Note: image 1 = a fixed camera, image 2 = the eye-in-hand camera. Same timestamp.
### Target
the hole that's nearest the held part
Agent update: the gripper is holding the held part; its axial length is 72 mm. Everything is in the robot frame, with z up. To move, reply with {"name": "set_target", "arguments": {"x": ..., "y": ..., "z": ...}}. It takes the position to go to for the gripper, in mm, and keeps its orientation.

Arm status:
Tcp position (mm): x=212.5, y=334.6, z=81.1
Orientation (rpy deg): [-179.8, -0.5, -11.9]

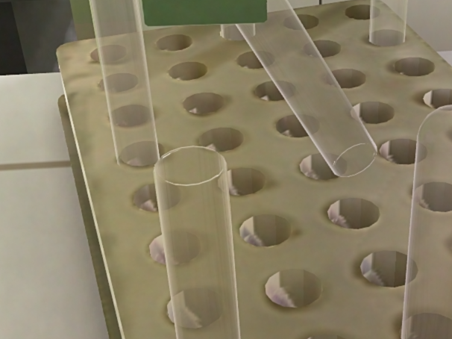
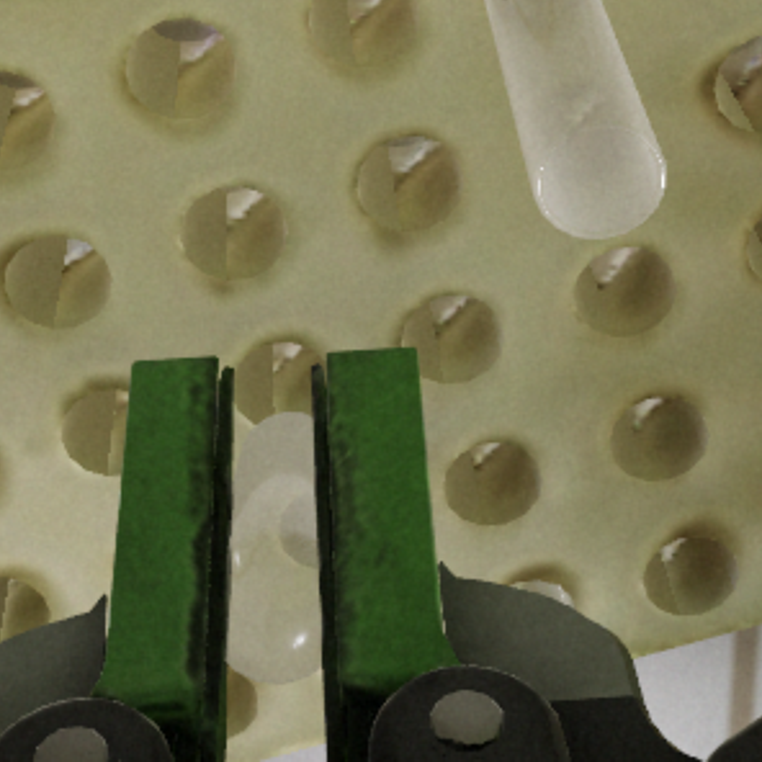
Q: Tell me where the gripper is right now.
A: x=212.5, y=334.6, z=81.1
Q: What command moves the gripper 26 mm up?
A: {"name": "set_target", "arguments": {"x": 212.5, "y": 334.6, "z": 107.1}}
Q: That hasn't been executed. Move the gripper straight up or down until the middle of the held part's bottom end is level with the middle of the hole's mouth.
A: {"name": "set_target", "arguments": {"x": 212.5, "y": 334.6, "z": 66.5}}
